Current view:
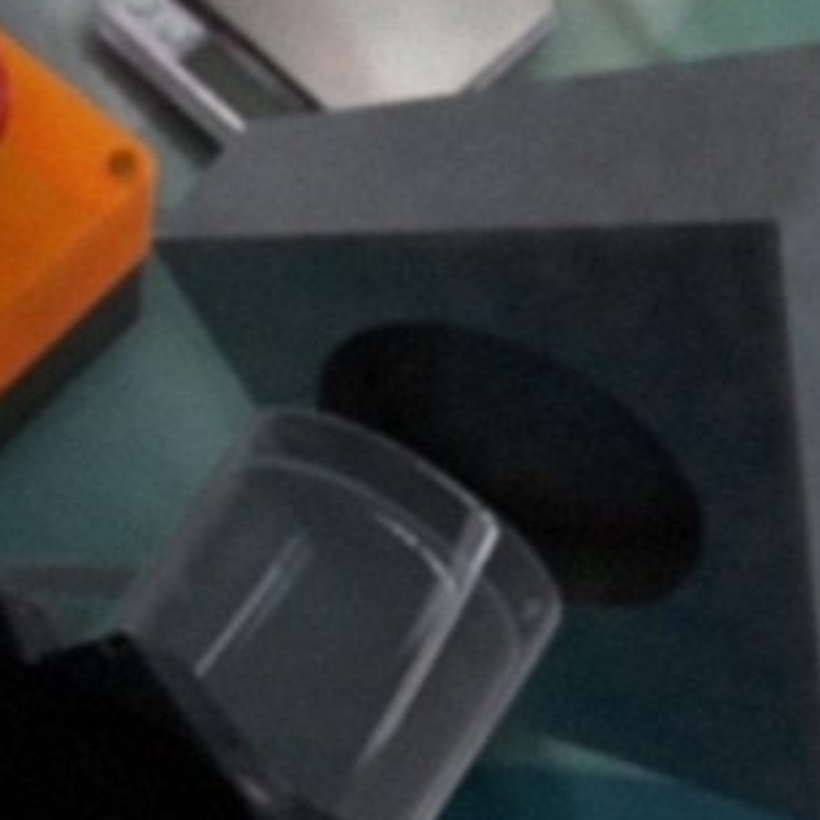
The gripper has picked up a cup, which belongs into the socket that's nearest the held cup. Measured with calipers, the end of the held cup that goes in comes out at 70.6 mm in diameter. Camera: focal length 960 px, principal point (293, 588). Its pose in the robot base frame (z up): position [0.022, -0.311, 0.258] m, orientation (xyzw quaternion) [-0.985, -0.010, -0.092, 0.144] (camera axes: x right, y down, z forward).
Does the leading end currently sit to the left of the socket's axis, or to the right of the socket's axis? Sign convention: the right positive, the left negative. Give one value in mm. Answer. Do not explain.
-10.5
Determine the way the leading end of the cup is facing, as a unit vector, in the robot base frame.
[0.54, 0.83, 0.12]
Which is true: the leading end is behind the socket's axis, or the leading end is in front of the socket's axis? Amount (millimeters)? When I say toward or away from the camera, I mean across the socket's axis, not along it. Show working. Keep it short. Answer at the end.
Leading end at (396, 527), socket at (493, 481)
Gap along the axis ≈ 6.6 mm
Pushed straight in, it lands at (413, 501)
Its miss has a component of 57.9 px away from the viewer
Scale that way ≈ 2.7 px/mm
Offset = 57.9 / 2.7 = 21.4 mm
Answer: 21.4 mm behind
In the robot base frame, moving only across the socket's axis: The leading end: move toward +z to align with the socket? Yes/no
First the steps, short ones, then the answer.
Move to the right ≈ 10.5 mm, along [0.84, -0.53, 0.09]
Move away from the viewer ≈ -21.4 mm, along [0.07, -0.05, -1.00]
z: 10.5 × 0.09 + -21.4 × -1.0 = 22.3 mm
Answer: yes
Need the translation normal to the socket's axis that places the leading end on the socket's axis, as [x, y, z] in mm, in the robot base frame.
[7.2, -4.6, 22.3]
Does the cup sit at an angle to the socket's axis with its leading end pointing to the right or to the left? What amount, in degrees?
2° right
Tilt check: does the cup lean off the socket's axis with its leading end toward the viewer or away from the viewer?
toward
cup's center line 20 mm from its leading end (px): (340, 611)
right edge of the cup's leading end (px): (553, 628)
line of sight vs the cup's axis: 71°
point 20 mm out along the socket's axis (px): (438, 571)
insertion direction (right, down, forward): [0.52, -0.78, 0.34]
